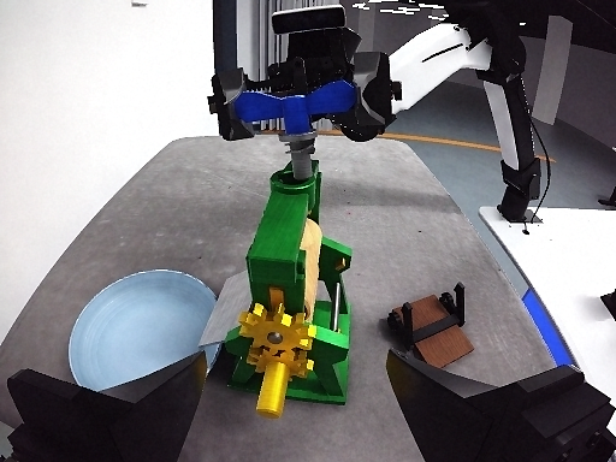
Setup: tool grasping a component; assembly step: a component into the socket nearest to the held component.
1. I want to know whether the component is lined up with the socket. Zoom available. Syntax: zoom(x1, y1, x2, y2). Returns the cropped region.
zoom(240, 70, 370, 200)
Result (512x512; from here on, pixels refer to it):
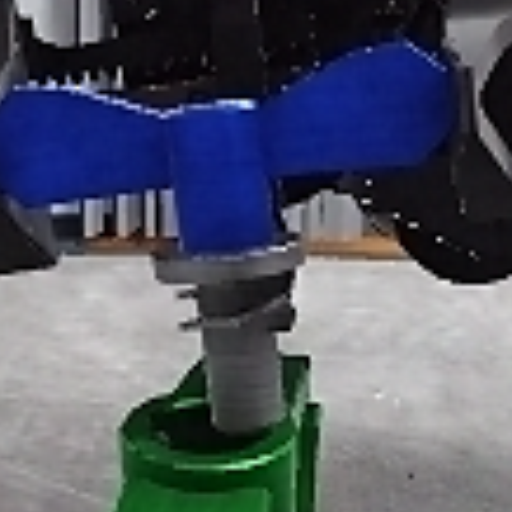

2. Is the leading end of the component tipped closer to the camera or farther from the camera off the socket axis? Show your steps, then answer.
If it were straight, the component would be seen about 64° from end-on
It's seen about 72° from end-on
Its tail end leans 72 - 64 = 8° farther from the camera, so its leading end points closer to the camera
Final answer: closer

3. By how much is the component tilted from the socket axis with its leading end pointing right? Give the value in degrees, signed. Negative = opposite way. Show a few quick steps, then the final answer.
Leading end at [249, 426]
50 mm back along its center line: [212, 120]
If it were straight, that would be at [257, 123]
The difference has a component of 44.7 px left
At about 6.7 px/mm, that's 44.7 / 6.7 = 6.7 mm
Its tail end leans asin(6.7 / 50) = 8° that way, so its leading end points right
Final answer: 8

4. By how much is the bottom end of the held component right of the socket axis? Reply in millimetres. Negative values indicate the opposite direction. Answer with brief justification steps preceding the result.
Leading end at [249, 426], socket at [209, 425]
Gap along the axis ≈ 1.3 mm
Pushed straight in, it lands at [249, 434]
Its miss has a component of 40.8 px right
Scale that way ≈ 6.03 px/mm
Offset = 40.8 / 6.03 = 6.8 mm
Final answer: 6.8
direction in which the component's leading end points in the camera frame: [0.11, 0.87, 0.48]
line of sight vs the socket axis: 64°
